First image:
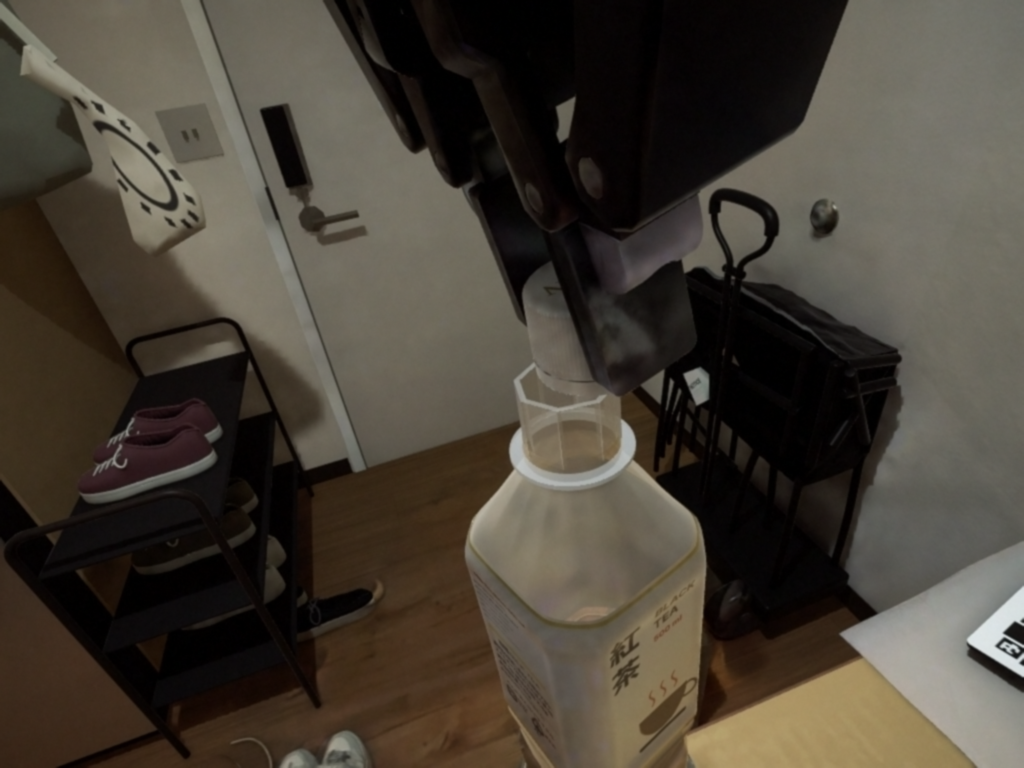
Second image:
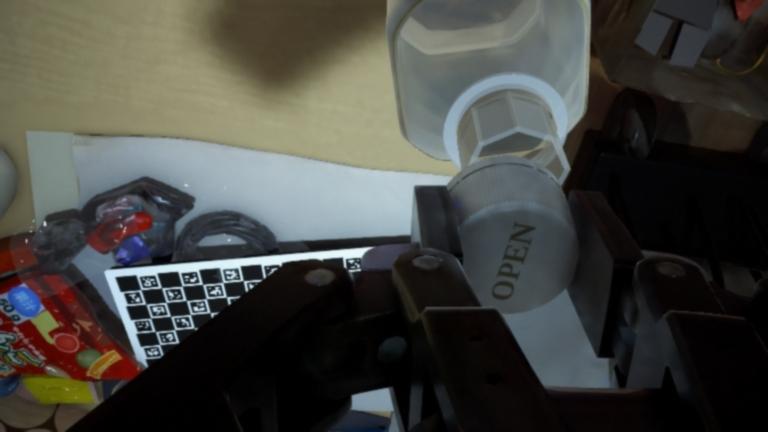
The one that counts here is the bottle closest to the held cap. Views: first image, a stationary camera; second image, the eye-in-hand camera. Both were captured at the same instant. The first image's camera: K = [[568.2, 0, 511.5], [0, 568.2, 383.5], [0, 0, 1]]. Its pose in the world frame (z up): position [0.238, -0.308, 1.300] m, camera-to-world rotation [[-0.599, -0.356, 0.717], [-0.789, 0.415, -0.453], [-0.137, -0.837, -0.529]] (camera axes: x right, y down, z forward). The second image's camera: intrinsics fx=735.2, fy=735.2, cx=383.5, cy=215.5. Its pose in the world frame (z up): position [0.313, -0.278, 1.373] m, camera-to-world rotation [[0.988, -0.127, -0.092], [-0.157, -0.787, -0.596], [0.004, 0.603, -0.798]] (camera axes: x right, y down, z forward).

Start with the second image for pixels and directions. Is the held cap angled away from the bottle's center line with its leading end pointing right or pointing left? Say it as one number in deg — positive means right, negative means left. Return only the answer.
-1

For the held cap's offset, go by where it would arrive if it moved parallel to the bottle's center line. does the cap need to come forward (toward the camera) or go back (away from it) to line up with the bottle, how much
forward, 7 mm

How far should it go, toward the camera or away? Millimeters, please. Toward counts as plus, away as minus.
+7 mm

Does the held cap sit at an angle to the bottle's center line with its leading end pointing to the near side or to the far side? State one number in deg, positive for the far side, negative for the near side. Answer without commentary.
7

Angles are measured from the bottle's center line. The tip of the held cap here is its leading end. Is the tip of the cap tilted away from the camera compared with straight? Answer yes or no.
yes

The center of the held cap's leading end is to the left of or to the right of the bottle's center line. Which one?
Left
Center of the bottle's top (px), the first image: (564, 380)
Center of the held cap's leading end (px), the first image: (600, 355)
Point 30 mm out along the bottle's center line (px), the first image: (552, 263)
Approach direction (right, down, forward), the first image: [0.14, 0.84, 0.53]
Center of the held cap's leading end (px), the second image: (500, 213)
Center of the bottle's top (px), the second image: (516, 172)
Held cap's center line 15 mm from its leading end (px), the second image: (509, 246)
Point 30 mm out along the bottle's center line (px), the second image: (538, 252)
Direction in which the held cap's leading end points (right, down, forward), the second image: [0.01, -0.50, 0.86]
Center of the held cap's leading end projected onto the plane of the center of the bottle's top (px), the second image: (497, 199)
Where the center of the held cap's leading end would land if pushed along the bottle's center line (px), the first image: (601, 375)
